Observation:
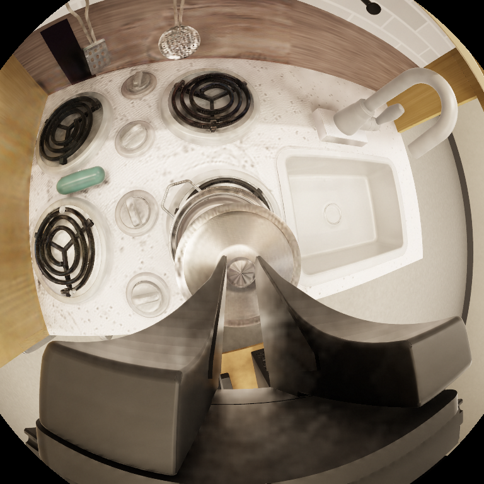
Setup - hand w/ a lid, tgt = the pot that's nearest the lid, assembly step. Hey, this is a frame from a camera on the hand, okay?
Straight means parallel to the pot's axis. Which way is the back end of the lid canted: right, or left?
It's canted left.

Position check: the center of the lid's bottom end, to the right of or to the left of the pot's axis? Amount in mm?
5.0 mm right

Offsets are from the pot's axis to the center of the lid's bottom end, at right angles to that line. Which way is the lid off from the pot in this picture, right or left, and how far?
Right, 5.0 mm

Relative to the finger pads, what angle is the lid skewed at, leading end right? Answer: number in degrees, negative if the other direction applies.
-0.7

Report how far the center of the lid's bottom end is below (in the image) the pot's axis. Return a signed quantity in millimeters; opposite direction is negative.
19.2

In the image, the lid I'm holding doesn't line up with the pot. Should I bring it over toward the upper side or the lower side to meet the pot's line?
upper

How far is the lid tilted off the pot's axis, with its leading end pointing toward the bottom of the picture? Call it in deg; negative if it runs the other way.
-3.7

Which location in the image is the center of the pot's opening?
(225, 241)

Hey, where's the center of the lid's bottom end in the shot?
(239, 268)

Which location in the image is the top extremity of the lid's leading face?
(239, 202)

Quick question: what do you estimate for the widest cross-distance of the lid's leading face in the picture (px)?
127

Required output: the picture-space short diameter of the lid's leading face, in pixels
123

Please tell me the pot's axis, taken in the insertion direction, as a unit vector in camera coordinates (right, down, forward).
[-0.21, 0.00, 0.98]

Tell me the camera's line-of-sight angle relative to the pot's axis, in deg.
7.6

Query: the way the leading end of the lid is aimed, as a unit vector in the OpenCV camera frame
[-0.08, -0.06, 0.99]

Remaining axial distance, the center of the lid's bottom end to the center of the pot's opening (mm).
Hard to tell from nearly end-on: roughly 31 to 51 mm. A look from the side would help.

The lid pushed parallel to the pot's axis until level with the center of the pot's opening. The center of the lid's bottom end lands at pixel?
(231, 263)

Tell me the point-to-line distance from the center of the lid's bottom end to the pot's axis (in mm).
19.9
